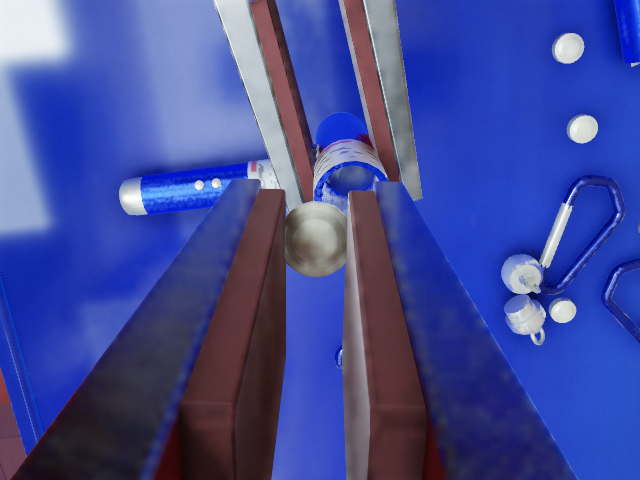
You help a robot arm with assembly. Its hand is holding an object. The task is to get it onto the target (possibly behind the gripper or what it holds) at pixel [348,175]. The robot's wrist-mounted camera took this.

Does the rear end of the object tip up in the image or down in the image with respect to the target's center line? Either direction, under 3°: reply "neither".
Up
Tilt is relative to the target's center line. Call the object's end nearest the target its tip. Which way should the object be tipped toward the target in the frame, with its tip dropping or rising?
rising
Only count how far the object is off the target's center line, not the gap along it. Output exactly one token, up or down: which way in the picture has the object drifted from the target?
up
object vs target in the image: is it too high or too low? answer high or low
high
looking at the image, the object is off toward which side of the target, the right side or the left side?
the left side
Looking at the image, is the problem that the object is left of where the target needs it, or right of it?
It's left of it.
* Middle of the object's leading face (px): [316, 237]
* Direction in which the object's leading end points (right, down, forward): [0.02, -0.11, 0.99]
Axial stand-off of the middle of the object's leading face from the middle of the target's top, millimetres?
Can't tell exactly from nearly end-on: probably 36 to 49 mm. A look from the side would help.
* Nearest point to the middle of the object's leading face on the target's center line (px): [357, 260]
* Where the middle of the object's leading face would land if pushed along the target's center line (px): [322, 160]
